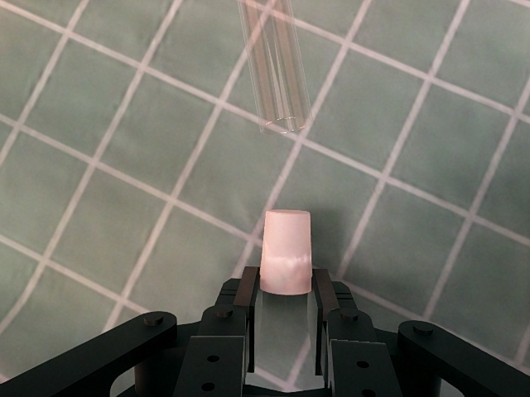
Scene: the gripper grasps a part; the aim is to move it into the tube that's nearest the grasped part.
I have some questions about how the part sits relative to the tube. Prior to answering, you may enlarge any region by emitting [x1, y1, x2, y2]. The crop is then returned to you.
[150, 40, 430, 320]
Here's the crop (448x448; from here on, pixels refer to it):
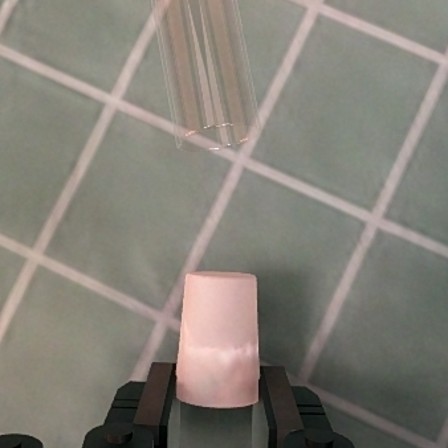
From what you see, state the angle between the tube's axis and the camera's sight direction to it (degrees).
74.8°
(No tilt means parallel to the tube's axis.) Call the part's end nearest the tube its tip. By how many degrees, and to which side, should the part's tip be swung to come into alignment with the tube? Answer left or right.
12.1 degrees, left
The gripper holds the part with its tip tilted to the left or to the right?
The tip is tilted to the right.
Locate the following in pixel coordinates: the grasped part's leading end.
(221, 273)
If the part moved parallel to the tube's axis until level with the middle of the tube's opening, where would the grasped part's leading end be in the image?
(197, 143)
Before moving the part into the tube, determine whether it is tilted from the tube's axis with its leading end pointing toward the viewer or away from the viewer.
Toward
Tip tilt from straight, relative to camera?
7.5° toward the camera.
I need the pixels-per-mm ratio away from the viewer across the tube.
1.2
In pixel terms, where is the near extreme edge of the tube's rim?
(217, 128)
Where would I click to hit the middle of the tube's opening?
(219, 139)
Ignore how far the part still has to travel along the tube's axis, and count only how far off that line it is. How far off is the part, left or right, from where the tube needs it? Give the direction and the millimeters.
5.0 mm left
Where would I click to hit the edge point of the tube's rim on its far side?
(220, 149)
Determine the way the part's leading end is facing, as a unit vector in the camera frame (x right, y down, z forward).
[0.03, -1.00, -0.04]
